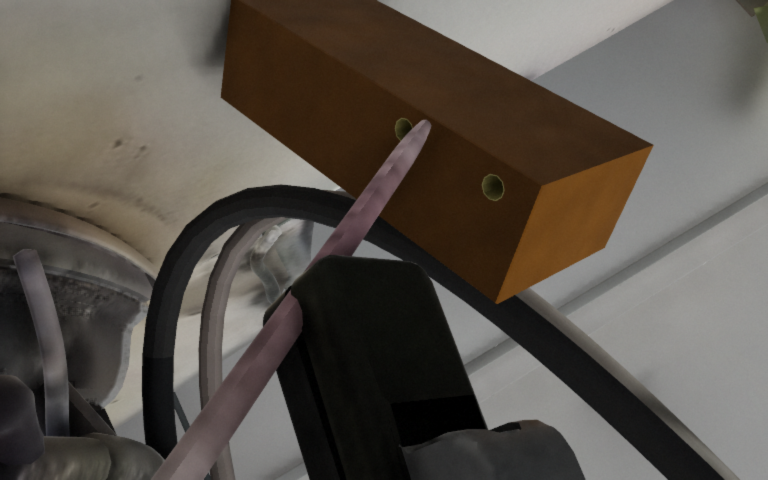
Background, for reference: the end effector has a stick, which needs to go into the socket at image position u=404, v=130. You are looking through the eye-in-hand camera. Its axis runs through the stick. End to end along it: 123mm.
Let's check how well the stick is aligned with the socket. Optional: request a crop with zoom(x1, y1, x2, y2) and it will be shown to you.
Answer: zoom(250, 0, 540, 290)
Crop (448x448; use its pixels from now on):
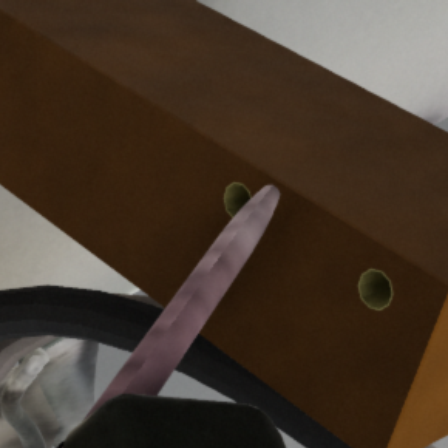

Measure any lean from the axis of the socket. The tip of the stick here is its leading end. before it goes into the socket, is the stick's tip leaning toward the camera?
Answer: no

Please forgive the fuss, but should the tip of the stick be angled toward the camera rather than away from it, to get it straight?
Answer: Yes

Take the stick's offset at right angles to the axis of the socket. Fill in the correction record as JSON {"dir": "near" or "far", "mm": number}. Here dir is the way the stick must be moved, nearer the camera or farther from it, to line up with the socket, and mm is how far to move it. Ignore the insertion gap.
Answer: {"dir": "far", "mm": 11.1}

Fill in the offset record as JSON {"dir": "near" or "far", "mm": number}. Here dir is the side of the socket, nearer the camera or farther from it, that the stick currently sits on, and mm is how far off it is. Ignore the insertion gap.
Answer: {"dir": "near", "mm": 11.1}

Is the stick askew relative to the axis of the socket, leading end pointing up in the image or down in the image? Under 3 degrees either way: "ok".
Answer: up

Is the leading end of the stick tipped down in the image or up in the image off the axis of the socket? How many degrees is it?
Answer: 19 degrees up
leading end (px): (270, 193)
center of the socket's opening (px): (237, 201)
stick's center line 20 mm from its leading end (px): (223, 261)
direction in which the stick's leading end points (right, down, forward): [0.32, -0.52, 0.79]
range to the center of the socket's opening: 15.9 cm
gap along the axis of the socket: 5.2 mm
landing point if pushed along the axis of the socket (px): (296, 188)
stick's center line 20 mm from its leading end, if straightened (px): (159, 218)
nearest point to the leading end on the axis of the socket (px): (212, 207)
